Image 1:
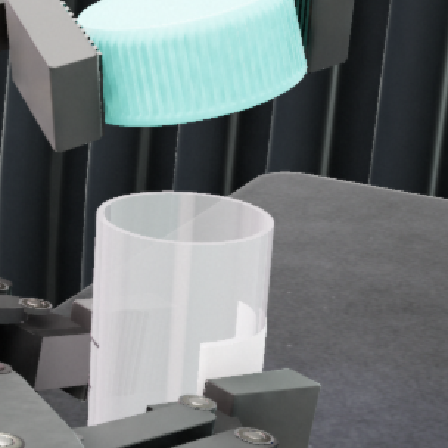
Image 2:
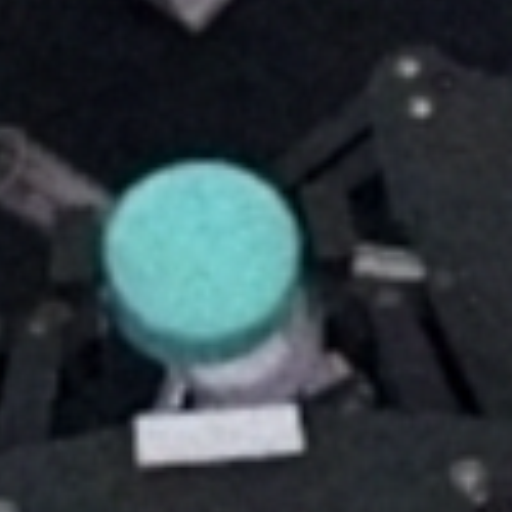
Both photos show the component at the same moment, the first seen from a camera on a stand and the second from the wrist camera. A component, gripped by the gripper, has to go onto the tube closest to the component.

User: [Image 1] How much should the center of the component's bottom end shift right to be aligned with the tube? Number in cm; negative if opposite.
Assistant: 0.0
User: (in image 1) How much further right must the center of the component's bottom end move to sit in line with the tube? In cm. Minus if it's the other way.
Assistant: 0.0
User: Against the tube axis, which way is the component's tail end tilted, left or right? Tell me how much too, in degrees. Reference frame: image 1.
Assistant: left, 14 degrees
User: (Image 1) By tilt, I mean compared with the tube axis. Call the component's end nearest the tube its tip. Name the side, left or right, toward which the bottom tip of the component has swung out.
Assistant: right
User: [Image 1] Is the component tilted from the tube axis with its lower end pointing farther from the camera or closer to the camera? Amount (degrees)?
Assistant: farther, 4 degrees
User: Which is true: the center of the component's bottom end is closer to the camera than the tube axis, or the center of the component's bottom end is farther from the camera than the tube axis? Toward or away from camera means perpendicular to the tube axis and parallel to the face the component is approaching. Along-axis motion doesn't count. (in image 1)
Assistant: closer
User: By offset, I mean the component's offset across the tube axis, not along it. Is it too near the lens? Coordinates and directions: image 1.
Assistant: Yes
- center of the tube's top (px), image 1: (185, 215)
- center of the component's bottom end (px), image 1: (195, 87)
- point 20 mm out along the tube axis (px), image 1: (193, 91)
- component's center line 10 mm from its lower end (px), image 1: (183, 23)
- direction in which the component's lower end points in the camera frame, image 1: [0.18, 0.92, 0.35]
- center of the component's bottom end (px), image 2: (200, 276)
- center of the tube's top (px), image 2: (226, 321)
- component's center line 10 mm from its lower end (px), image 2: (201, 256)
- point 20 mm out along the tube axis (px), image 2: (200, 287)
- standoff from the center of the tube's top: 2.1 cm
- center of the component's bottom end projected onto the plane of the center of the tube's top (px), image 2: (227, 313)
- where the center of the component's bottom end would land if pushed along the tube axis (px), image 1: (187, 219)
